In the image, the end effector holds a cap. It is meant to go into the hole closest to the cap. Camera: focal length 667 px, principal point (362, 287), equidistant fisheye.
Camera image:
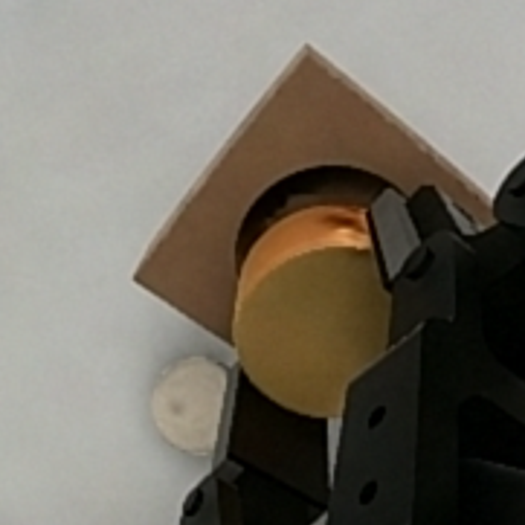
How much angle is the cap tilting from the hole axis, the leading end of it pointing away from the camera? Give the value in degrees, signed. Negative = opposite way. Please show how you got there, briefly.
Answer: If it were straight, the cap would be seen about 27° from end-on
It's seen about 27° from end-on
Its back end leans 27 - 27 = 0°
Final answer: 0
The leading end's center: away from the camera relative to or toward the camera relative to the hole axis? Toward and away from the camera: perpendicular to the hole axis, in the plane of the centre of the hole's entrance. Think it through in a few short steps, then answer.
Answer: Leading end at (333, 294), hole at (332, 259)
Gap along the axis ≈ 2.1 mm
Pushed straight in, it lands at (333, 290)
Its miss has a component of 30.7 px away from the camera
Scale that way ≈ 4.22 px/mm
Offset = 30.7 / 4.22 = 7.3 mm
Final answer: Away
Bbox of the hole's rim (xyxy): [235, 165, 428, 342]
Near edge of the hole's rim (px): (321, 165)
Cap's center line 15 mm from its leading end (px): (337, 329)
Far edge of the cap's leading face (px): (343, 372)
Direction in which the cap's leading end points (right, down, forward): [-0.09, -0.44, 0.89]
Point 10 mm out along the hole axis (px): (334, 279)
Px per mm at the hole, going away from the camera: 4.3
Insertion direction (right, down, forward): [-0.09, -0.44, 0.89]
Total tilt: 0°
